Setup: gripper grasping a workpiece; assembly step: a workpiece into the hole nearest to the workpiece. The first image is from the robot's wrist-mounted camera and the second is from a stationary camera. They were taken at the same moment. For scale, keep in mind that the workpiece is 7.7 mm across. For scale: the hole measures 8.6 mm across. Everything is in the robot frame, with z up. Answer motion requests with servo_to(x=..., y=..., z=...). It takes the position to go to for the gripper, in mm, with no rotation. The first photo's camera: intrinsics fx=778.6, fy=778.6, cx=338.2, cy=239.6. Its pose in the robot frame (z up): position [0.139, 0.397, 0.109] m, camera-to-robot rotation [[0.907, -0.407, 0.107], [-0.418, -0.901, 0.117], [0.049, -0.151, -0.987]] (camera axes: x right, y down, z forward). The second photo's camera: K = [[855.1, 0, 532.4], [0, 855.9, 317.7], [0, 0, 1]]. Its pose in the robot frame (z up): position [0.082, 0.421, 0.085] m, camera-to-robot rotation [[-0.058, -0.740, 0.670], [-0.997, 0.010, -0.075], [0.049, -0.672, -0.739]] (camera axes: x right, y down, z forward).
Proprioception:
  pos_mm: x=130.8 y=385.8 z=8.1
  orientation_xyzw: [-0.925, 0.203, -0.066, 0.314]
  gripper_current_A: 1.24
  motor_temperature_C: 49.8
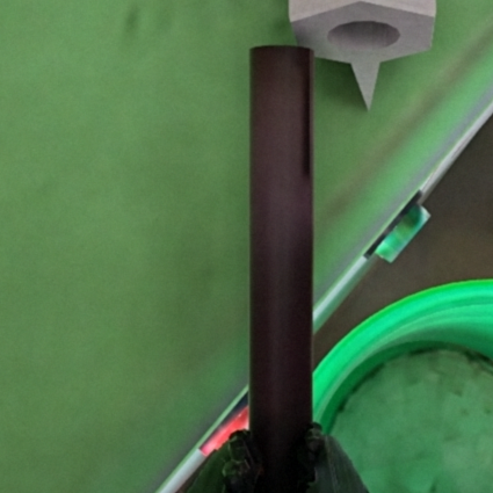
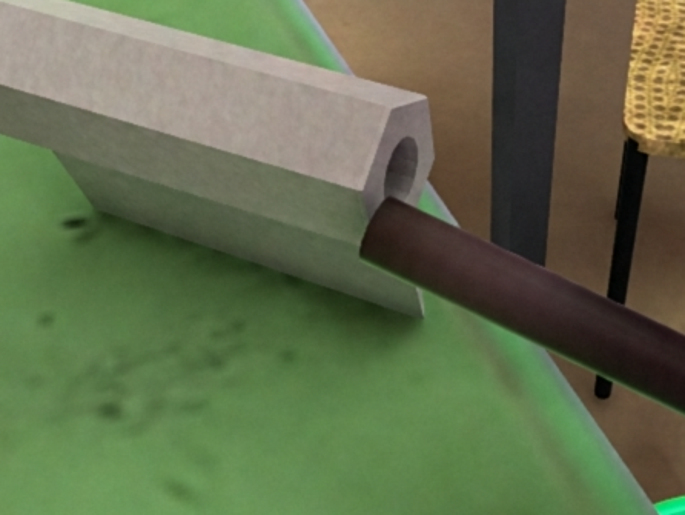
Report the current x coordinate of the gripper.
130.8

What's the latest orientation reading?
[-0.925, 0.203, -0.066, 0.314]
